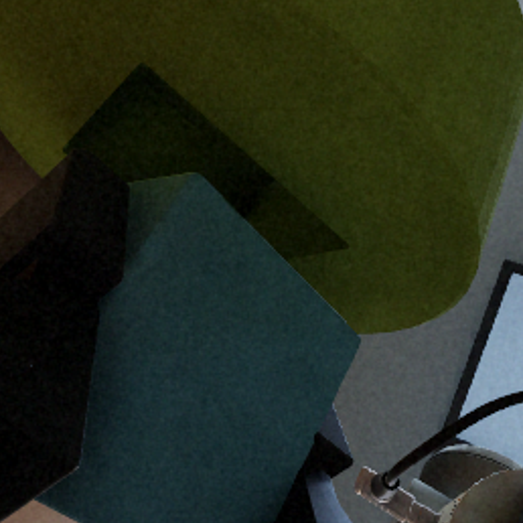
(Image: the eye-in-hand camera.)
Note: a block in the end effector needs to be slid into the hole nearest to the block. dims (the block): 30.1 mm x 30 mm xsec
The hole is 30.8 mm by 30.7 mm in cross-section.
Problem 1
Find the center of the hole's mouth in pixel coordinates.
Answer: (188, 192)
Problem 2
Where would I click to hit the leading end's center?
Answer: (211, 256)
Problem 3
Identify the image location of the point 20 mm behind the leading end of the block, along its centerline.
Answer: (121, 396)
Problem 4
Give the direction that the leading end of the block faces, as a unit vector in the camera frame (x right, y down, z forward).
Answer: [0.51, -0.77, 0.38]
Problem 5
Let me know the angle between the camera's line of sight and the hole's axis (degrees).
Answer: 64°
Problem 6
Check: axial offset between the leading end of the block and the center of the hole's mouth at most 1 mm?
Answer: no
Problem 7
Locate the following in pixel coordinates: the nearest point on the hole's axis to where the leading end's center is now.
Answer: (169, 223)
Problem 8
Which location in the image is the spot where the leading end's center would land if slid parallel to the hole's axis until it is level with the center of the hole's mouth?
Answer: (229, 225)
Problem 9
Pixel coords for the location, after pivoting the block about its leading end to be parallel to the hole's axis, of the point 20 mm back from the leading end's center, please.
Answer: (129, 400)
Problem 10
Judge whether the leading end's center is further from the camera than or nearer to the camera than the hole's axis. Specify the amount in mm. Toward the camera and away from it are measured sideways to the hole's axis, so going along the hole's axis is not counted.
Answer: further, 2 mm
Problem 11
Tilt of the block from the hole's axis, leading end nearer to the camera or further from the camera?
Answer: nearer
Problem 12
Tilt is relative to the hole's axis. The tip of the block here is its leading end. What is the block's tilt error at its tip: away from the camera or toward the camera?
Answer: The tip is off by 4° toward the camera.
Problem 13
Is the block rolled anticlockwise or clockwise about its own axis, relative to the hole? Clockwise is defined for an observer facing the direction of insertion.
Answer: clockwise
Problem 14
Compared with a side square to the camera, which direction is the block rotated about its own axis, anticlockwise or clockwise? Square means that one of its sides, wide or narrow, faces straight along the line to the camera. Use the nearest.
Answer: clockwise
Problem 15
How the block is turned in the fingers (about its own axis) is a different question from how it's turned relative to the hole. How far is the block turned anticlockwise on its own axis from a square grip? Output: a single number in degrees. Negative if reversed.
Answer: 0
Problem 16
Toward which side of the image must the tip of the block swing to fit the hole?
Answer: Left
